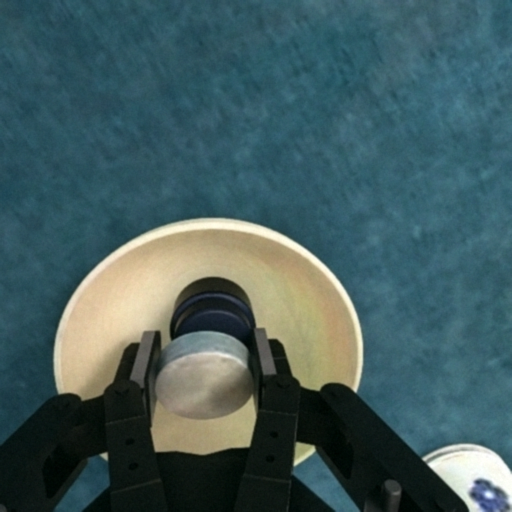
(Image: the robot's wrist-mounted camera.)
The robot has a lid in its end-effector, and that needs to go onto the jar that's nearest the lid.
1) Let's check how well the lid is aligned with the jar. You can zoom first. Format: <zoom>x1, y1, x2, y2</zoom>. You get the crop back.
<zoom>120, 270, 280, 430</zoom>
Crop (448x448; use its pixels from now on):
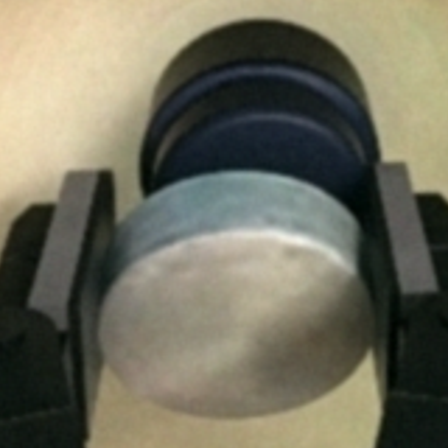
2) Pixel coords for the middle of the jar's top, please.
(261, 209)
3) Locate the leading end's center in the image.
(238, 267)
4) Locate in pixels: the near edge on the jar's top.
(262, 109)
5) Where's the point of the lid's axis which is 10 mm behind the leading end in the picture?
(238, 319)
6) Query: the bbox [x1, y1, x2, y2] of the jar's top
[151, 111, 370, 302]
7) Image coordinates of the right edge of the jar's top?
(370, 208)
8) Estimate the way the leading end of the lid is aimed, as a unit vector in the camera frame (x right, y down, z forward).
[-0.09, -0.55, 0.83]
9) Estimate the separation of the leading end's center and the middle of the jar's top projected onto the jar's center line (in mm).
7 mm
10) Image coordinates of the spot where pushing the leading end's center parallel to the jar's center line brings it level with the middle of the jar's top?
(239, 240)
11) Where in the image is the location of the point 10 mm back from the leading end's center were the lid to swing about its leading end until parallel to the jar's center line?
(237, 305)
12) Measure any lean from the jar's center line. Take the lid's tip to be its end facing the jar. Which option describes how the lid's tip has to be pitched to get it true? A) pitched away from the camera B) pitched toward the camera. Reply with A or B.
A
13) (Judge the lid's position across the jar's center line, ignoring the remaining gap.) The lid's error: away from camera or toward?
Away from the camera.
